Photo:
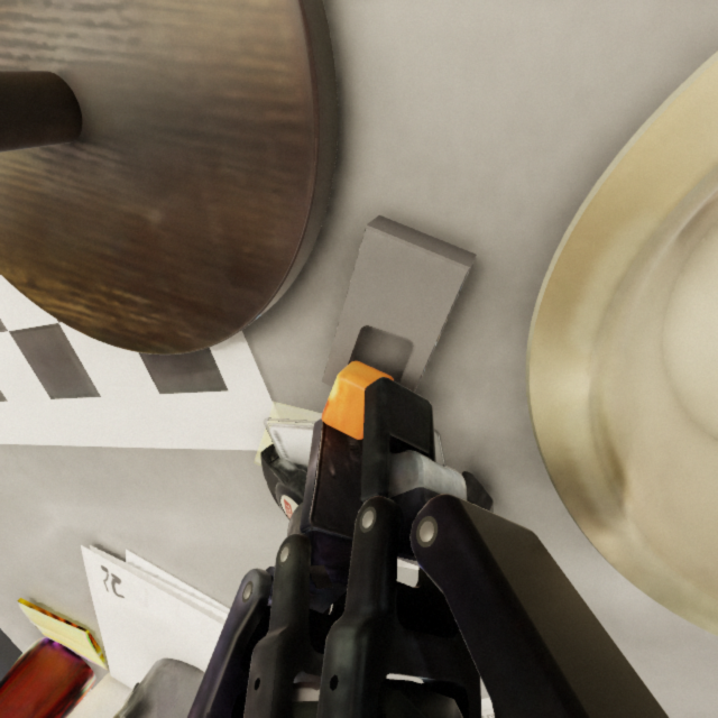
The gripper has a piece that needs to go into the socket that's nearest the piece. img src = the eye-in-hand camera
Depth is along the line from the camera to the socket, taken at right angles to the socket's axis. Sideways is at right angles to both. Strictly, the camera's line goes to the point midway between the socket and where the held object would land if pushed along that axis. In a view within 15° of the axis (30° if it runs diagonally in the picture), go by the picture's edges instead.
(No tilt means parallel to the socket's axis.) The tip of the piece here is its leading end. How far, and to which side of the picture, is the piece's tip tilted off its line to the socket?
8.7° to the right

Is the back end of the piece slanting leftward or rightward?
It slants leftward.

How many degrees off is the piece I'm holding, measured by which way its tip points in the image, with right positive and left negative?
8.7°

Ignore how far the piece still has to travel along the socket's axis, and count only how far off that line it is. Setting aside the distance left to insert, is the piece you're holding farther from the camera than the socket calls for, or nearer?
Farther

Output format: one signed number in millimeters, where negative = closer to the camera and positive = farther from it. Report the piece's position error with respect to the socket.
11.2

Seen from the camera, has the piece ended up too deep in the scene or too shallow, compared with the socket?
Too deep

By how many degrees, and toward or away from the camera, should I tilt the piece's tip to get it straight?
4.1 degrees, toward the camera.
